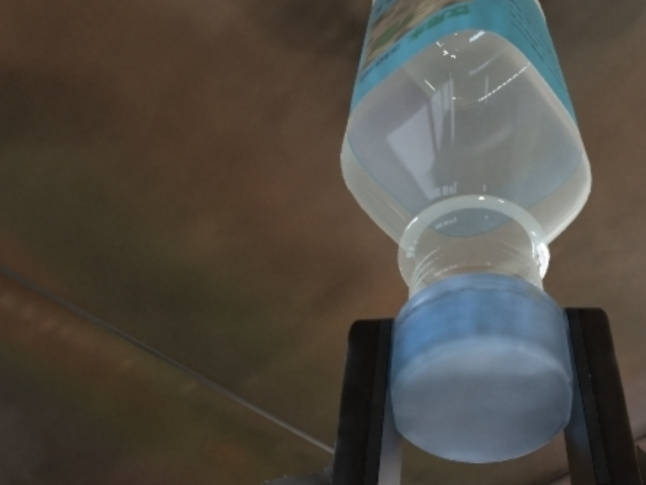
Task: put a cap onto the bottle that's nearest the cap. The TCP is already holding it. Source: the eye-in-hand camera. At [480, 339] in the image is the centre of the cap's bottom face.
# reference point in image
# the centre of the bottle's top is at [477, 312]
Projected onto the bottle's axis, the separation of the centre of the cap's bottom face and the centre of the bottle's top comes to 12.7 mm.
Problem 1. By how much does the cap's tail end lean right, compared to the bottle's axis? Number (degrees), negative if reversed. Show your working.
Leading end at [480, 339]
10 mm back along its center line: [482, 381]
If it were straight, that would be at [483, 383]
The difference has a component of 1.4 px left
At about 6.08 px/mm, that's 1.4 / 6.08 = 0.2 mm
Its tail end leans asin(0.2 / 10) = 1° that way, so its leading end points right
So: -1

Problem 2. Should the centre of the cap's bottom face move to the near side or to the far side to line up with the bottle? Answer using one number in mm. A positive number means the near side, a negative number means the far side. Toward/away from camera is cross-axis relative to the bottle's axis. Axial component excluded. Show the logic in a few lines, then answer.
Leading end at [480, 339], bottle at [477, 312]
Gap along the axis ≈ 12.7 mm
Pushed straight on, it lands at [477, 289]
Its miss has a component of 22.4 px to the near side
Scale that way ≈ 3.74 px/mm
Offset = 22.4 / 3.74 = 6.0 mm
So: -6.0

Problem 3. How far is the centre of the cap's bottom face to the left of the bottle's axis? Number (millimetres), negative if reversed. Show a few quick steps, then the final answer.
Leading end at [480, 339], bottle at [477, 312]
Gap along the axis ≈ 12.7 mm
Pushed straight on, it lands at [477, 289]
Its miss has a component of 1.9 px right
Scale that way ≈ 5.2 px/mm
Offset = 1.9 / 5.2 = 0.4 mm
So: -0.4

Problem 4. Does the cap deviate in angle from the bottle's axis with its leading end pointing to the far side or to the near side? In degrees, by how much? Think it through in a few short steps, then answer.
Leading end at [480, 339]
10 mm back along its center line: [482, 381]
If it were straight, that would be at [483, 383]
The difference has a component of 1.7 px to the near side
At about 3.89 px/mm, that's 1.7 / 3.89 = 0.4 mm
Its tail end leans asin(0.4 / 10) = 2° that way, so its leading end points to the far side
So: far side, 2°

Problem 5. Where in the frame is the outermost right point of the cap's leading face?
[568, 334]

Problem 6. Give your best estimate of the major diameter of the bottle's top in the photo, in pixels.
137 px

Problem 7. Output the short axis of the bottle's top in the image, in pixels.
97 px

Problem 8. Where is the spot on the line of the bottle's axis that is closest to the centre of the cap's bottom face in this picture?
[480, 361]
